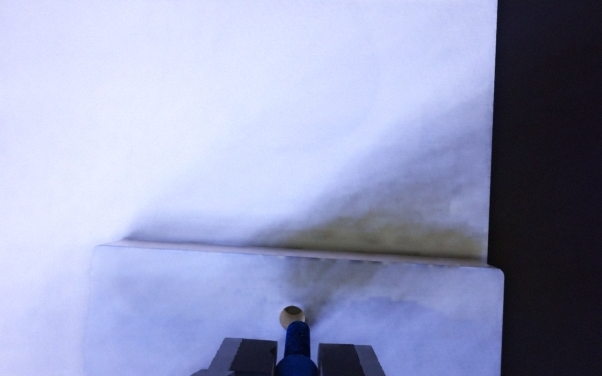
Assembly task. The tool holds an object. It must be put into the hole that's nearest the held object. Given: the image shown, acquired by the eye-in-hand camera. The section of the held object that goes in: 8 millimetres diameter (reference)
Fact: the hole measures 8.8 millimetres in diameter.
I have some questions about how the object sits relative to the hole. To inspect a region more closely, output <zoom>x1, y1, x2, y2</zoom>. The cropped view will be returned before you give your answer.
<zoom>250, 276, 350, 376</zoom>
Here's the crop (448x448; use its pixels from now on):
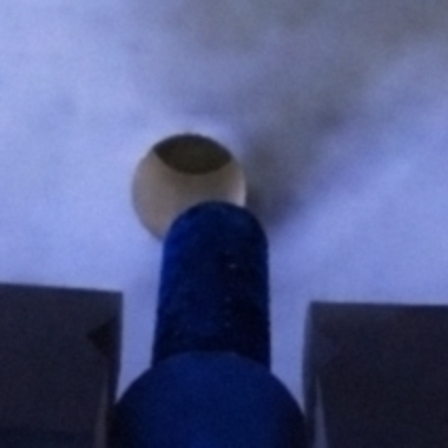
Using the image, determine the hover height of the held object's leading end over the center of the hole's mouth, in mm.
3.6
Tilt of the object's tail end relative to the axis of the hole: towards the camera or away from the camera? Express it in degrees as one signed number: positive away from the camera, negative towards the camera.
7
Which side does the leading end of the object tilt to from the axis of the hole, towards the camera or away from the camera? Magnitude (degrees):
7° towards
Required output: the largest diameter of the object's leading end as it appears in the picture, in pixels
105
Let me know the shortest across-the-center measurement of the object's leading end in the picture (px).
97
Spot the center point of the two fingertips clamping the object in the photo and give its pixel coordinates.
(209, 394)
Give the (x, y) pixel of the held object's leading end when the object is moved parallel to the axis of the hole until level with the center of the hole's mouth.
(216, 224)
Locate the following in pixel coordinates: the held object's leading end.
(215, 245)
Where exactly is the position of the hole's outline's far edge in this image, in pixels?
(184, 247)
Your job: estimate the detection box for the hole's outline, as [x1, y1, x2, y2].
[133, 135, 243, 246]
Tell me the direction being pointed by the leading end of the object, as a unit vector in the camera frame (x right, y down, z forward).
[0.01, -0.11, 0.99]
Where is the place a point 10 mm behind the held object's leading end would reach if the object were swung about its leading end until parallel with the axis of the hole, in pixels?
(212, 314)
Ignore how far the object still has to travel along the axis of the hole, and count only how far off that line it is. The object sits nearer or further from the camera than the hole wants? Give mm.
Further, 2.4 mm.
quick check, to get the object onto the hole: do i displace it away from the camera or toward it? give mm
toward the camera, 2.4 mm
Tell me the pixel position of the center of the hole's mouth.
(188, 190)
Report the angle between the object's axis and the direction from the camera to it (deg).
33
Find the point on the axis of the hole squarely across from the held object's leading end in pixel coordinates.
(186, 211)
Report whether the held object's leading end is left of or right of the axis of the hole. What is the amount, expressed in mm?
2.5 mm right
